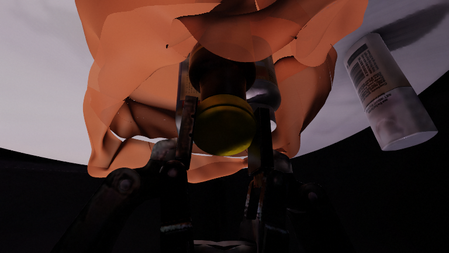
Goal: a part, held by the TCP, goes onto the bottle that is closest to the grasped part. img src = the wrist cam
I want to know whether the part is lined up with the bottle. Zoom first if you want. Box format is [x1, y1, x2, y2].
[170, 50, 280, 160]
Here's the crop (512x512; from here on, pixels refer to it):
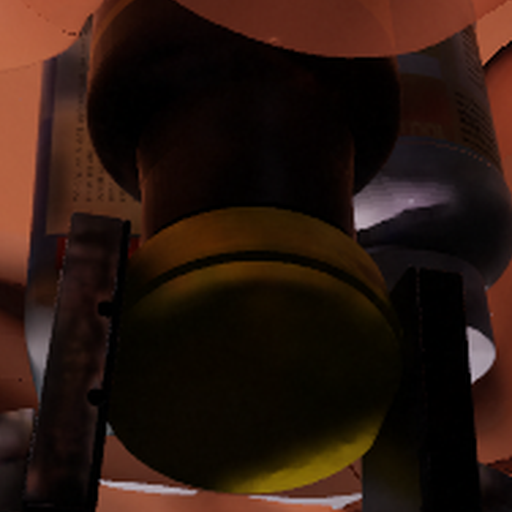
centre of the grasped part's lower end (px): (248, 329)
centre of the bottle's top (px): (249, 267)
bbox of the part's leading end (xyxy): [104, 206, 389, 427]
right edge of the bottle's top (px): (359, 264)
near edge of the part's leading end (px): (242, 206)
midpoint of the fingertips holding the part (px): (256, 277)
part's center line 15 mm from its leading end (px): (253, 405)
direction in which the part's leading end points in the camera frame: [-0.05, -0.67, 0.74]
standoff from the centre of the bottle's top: 0.0099 m
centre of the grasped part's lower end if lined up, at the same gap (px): (251, 327)
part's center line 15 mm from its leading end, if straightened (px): (251, 428)
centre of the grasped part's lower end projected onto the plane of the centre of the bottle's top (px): (246, 269)
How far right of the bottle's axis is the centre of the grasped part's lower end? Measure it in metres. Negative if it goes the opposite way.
-0.0004
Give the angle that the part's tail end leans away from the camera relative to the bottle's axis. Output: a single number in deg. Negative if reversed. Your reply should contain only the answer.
-21
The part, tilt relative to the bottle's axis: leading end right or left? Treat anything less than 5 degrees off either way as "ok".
ok
